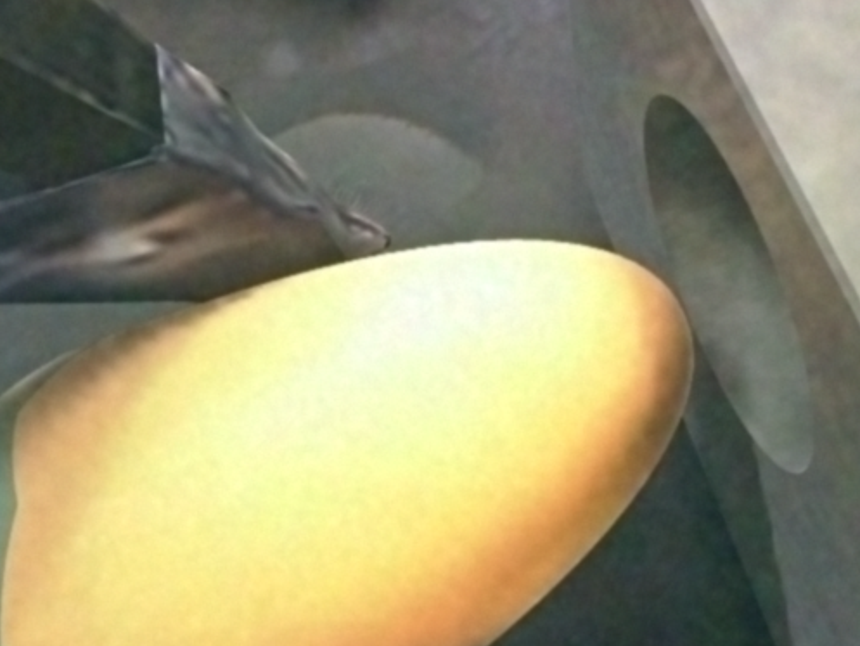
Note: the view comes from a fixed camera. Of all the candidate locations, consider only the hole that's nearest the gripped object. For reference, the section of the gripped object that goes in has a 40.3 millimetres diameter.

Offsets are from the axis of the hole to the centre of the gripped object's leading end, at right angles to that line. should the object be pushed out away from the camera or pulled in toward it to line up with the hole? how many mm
pulled in toward the camera, 4.7 mm
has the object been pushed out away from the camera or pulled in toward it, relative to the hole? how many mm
pushed out away from the camera, 4.7 mm
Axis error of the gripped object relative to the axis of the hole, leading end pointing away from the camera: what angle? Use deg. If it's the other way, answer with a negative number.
-9
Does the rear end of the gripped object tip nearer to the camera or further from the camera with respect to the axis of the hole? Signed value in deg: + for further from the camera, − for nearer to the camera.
9
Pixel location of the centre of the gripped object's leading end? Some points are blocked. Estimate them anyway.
[683, 313]
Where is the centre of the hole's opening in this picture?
[715, 281]
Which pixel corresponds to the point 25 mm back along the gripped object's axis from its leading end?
[455, 426]
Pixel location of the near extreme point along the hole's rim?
[770, 255]
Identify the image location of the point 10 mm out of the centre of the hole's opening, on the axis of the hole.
[625, 318]
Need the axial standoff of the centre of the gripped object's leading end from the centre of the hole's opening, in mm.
3.5
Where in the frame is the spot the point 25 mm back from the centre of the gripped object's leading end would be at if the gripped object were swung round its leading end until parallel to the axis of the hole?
[442, 415]
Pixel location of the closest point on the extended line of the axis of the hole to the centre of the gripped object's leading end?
[685, 294]
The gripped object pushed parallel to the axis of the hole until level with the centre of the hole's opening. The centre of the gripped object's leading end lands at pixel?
[712, 301]
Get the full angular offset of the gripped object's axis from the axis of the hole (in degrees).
10
